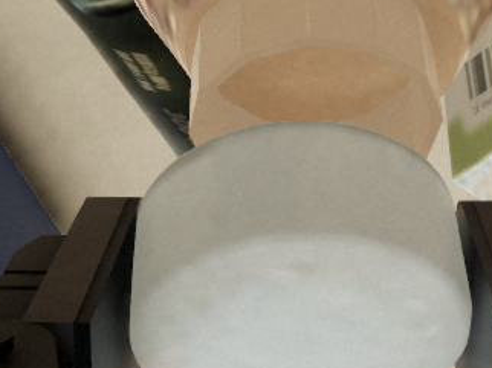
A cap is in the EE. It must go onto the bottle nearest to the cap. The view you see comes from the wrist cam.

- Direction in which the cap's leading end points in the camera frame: [-0.05, -0.66, 0.75]
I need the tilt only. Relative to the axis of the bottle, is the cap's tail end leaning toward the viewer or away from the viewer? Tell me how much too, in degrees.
Toward, 1°
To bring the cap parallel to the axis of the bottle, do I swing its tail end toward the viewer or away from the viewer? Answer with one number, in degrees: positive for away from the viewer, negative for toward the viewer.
1
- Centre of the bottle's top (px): [315, 128]
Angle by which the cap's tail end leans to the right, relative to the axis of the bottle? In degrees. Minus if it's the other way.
2
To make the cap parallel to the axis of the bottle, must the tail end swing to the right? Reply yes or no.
No
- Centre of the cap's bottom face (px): [295, 225]
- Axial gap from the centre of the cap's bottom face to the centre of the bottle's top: 15.3 mm
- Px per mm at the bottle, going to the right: 7.6
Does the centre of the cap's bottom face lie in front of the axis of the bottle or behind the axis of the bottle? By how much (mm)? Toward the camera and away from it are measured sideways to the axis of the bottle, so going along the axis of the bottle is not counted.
Behind, 0.3 mm
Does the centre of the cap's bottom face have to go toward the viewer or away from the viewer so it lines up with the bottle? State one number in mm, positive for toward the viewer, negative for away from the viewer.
0.3
